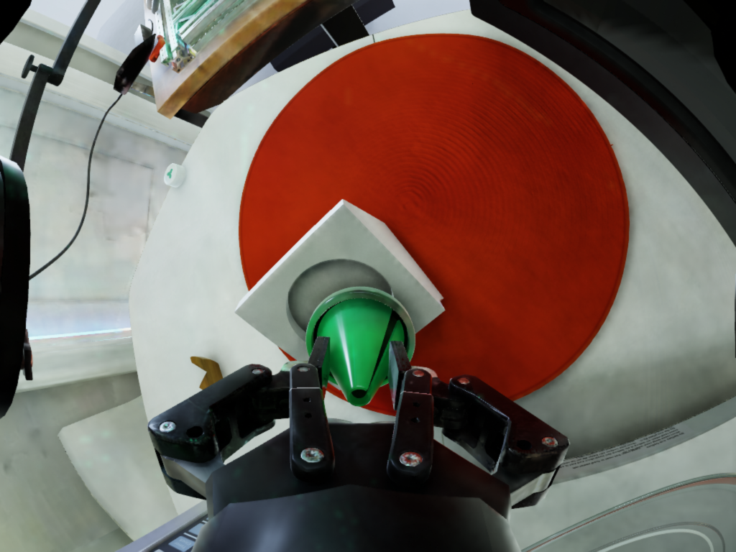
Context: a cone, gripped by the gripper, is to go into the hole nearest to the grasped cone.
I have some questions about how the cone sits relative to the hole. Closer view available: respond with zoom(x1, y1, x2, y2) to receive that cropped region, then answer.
zoom(180, 170, 500, 490)
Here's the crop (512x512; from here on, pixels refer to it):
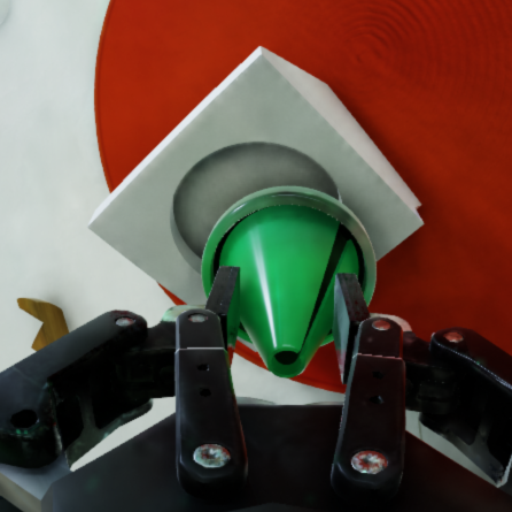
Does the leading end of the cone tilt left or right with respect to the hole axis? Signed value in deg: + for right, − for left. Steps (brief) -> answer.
Leading end at (289, 267)
50 mm back along its center line: (287, 330)
If it were straight, that would be at (301, 354)
The difference has a component of 11.7 px left
At about 3.04 px/mm, that's 11.7 / 3.04 = 3.8 mm
Its tail end leans asin(3.8 / 50) = 4° that way, so its leading end points right
So: 4
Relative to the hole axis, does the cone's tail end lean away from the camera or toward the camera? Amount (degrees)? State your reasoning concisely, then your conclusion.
Leading end at (289, 267)
50 mm back along its center line: (287, 330)
If it were straight, that would be at (301, 354)
The difference has a component of 22.7 px toward the camera
At about 2.14 px/mm, that's 22.7 / 2.14 = 10.6 mm
Its tail end leans asin(10.6 / 50) = 12° that way, so its leading end points away from the camera
So: toward, 12°
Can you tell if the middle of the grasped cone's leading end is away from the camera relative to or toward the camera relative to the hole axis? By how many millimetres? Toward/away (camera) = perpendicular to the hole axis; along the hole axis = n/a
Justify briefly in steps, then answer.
Leading end at (289, 267), hole at (256, 223)
Gap along the axis ≈ 8.7 mm
Pushed straight in, it lands at (287, 255)
Its miss has a component of 35.5 px away from the camera
Scale that way ≈ 2.02 px/mm
Offset = 35.5 / 2.02 = 17.6 mm
So: away, 17.6 mm
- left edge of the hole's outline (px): (171, 230)
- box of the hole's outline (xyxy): [169, 141, 342, 291]
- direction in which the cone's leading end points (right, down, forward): [-0.01, -0.23, 0.97]
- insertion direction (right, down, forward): [-0.10, -0.42, 0.90]
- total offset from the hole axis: 20.9 mm
